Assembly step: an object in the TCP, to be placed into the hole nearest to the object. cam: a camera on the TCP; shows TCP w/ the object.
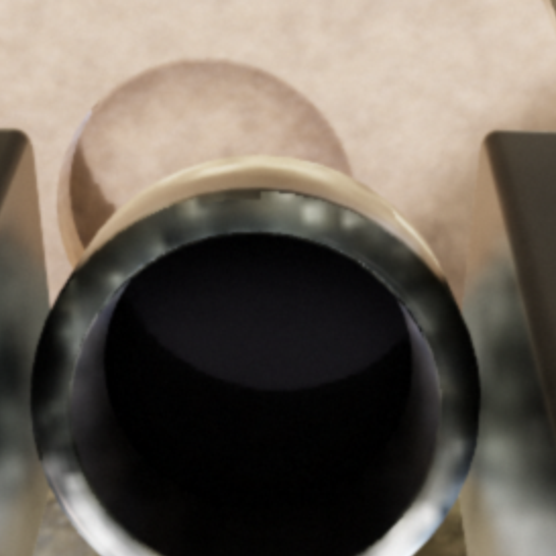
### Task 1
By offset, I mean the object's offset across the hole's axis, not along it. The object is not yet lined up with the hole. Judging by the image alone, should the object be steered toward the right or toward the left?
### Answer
Toward the left
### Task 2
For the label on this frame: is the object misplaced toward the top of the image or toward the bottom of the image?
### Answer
Bottom
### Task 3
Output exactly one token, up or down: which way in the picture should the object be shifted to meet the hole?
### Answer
up
